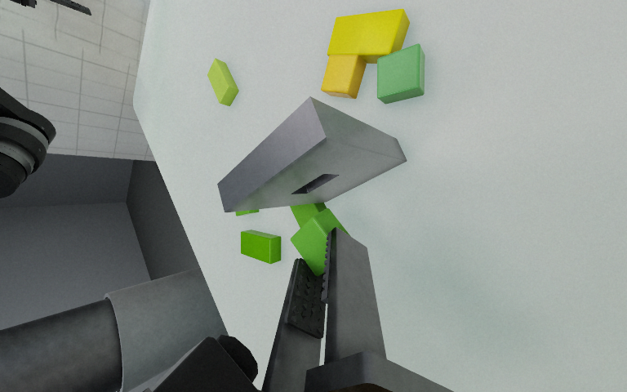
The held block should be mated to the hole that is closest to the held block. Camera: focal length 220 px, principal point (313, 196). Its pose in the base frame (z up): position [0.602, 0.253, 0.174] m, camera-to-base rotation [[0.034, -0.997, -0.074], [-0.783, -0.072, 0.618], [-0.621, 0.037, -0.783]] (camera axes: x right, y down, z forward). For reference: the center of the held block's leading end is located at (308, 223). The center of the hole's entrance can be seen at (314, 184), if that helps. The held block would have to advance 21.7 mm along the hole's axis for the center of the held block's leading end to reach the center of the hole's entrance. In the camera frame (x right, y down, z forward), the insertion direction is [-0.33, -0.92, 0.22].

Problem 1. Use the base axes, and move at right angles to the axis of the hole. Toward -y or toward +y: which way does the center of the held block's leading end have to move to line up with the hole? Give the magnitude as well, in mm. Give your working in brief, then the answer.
Move to the right ≈ 11.8 mm, along [0.36, -0.70, -0.61]
Move further from the camera ≈ -1.7 mm, along [-0.28, 0.55, -0.79]
y: 11.8 × -0.7 + -1.7 × 0.55 = -9.2 mm
Final answer: 9.2 mm -y
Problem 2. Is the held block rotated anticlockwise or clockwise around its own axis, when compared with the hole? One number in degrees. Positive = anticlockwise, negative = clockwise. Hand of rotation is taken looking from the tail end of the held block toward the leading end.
7
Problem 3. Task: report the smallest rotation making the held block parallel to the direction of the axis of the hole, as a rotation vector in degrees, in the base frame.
[-5, 10, -14]
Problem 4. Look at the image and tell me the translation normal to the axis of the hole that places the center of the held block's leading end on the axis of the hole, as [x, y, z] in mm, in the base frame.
[4.7, -9.2, -5.9]
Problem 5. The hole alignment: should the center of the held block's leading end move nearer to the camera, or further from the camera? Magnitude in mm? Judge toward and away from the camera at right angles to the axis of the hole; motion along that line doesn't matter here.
Can't tell exactly from this view: probably between 7.0 mm nearer and 3.0 mm further. A closer look or another angle would help.
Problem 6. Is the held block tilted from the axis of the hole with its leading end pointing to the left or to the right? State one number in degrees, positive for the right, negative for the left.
-18
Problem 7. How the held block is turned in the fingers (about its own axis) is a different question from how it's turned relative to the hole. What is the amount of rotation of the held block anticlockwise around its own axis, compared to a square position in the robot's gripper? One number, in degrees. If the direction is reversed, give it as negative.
8
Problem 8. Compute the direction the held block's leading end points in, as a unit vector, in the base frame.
[0.73, 0.65, 0.19]
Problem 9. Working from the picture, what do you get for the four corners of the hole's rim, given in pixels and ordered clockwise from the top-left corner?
(289, 194), (323, 173), (340, 174), (307, 193)
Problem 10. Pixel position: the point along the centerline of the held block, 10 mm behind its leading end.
(318, 236)
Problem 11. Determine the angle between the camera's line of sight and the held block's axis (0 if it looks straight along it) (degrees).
83
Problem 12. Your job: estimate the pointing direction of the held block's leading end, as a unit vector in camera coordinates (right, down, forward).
[-0.60, -0.77, 0.20]
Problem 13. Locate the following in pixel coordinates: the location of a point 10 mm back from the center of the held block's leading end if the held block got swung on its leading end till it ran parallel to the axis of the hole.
(313, 238)
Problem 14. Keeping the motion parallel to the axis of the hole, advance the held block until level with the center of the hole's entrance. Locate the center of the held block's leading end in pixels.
(297, 191)
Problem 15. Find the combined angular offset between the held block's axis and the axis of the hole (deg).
18
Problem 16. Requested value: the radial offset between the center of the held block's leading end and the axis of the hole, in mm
11.9
